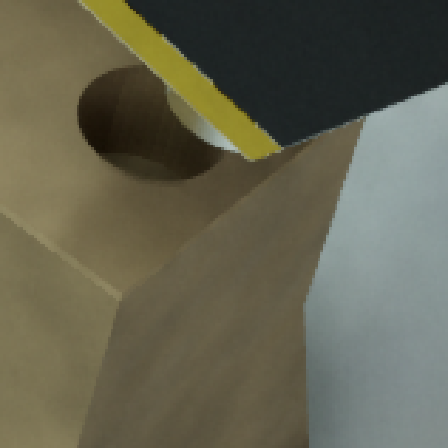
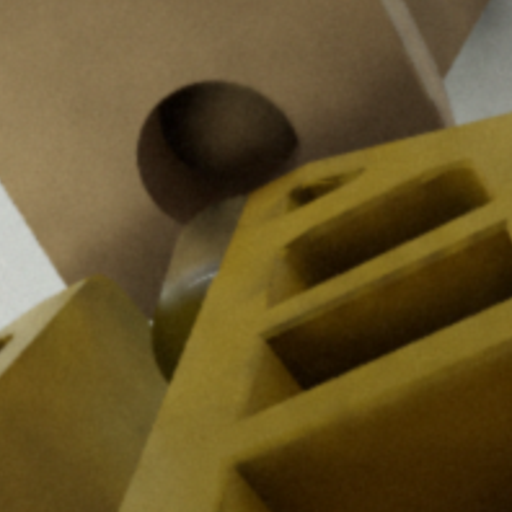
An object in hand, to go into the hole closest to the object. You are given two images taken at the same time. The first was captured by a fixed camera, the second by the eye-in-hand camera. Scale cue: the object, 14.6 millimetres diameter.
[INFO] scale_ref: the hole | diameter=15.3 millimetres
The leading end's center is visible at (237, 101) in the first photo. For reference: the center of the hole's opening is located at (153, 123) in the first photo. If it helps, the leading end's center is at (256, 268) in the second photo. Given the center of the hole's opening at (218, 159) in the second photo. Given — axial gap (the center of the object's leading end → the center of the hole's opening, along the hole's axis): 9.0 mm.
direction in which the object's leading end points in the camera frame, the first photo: [-0.21, 0.67, 0.71]
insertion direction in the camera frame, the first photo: [-0.20, 0.66, 0.72]
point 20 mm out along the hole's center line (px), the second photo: (189, 257)
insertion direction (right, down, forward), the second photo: [0.12, -0.34, 0.93]
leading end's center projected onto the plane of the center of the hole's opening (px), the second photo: (263, 224)
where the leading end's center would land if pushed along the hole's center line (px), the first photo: (218, 163)

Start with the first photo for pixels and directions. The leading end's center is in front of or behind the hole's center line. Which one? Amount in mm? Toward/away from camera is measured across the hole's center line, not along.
in front, 2.8 mm

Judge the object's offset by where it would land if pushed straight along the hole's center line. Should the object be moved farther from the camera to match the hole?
Yes

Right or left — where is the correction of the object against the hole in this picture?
Left

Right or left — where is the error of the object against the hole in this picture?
Right

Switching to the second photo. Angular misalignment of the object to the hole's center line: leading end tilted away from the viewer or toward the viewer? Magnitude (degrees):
0 degrees
